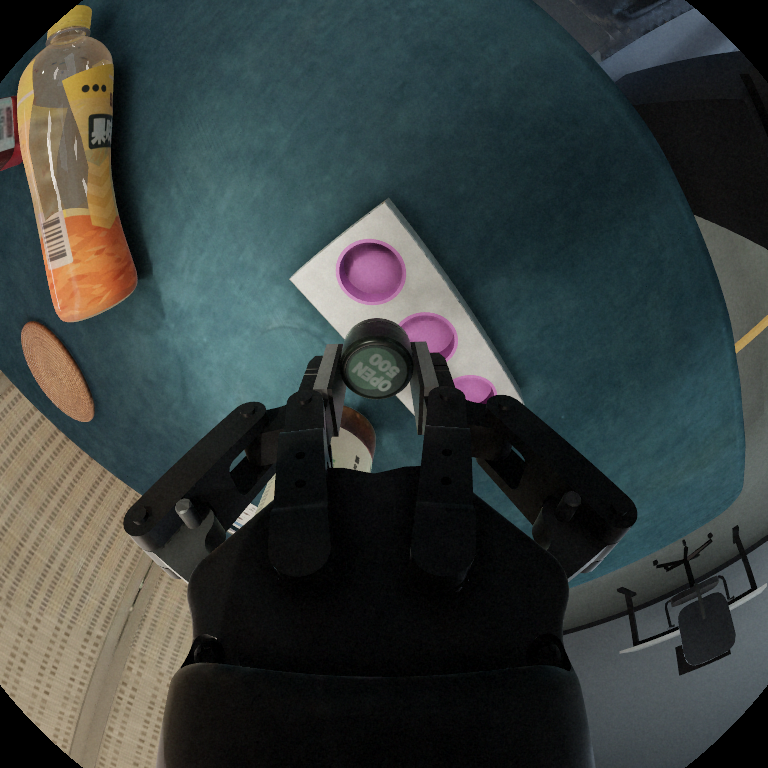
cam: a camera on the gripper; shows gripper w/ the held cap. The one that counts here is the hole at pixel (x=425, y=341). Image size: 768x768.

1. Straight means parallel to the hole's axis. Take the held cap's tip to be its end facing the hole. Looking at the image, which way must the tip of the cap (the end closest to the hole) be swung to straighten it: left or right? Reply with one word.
right
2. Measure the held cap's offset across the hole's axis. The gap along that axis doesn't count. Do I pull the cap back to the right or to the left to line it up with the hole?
right
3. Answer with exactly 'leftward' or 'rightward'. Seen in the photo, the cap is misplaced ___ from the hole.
leftward
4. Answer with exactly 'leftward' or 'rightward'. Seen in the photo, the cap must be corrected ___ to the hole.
rightward
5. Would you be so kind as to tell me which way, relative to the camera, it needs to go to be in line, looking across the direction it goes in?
Away from the camera
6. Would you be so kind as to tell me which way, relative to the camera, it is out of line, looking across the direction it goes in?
Toward the camera
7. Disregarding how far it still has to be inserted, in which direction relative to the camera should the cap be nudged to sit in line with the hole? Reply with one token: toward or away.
away
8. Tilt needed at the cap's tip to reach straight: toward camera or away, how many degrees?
Toward, 3.5°
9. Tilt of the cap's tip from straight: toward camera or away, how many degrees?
Away, 3.5°
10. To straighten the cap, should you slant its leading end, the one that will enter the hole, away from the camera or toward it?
toward
